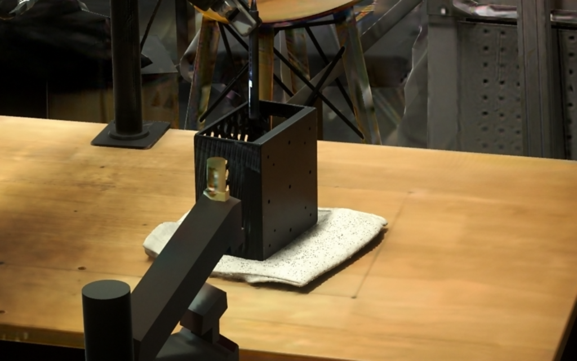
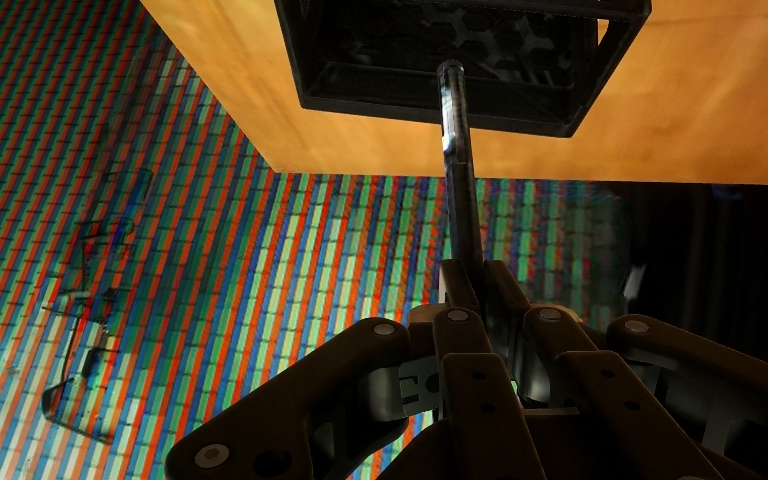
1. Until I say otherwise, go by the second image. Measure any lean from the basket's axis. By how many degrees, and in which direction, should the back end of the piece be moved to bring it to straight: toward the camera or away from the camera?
3°, away from the camera
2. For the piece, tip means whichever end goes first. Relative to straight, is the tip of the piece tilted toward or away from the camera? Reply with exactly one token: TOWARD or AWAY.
AWAY
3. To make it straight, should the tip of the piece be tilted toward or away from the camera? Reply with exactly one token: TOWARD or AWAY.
TOWARD
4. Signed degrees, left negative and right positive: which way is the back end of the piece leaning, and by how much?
+9°
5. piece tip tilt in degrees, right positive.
-9
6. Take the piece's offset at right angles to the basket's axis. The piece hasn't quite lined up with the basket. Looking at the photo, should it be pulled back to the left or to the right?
It should be pulled back to the left.
